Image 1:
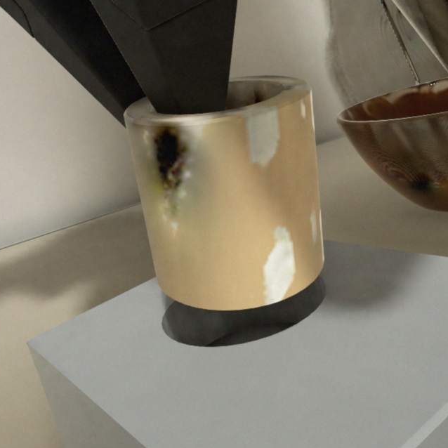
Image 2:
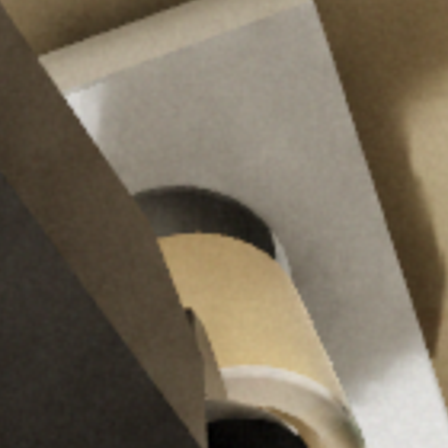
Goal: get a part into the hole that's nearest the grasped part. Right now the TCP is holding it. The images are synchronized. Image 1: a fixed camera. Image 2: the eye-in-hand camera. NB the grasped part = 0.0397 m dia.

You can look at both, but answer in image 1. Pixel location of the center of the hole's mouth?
(242, 301)

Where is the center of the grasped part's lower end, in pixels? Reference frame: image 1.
(238, 261)

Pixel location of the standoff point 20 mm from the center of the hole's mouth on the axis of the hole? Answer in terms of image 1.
(222, 225)

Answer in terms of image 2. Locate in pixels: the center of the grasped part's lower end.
(187, 338)

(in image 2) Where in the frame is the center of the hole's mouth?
(175, 300)

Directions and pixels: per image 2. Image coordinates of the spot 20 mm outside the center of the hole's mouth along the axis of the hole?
(187, 343)

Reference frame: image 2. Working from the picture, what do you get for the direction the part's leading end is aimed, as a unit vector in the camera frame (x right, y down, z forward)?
[-0.17, -0.42, 0.89]

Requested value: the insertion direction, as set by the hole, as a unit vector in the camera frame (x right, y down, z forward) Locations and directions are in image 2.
[-0.11, -0.25, 0.96]

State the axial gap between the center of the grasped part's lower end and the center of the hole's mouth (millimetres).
11 mm

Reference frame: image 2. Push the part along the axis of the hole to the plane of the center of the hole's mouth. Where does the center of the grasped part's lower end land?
(180, 314)

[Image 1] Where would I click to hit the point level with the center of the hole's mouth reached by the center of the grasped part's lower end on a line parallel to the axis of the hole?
(249, 303)

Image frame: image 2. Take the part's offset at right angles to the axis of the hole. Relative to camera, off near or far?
Far

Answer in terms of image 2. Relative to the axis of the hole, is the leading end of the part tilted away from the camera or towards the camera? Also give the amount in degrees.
Towards, 11°

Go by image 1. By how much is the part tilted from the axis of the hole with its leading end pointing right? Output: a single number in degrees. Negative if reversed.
-6

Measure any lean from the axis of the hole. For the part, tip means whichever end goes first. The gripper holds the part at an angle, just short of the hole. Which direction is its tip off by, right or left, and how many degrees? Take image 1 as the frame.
Left, 6 degrees
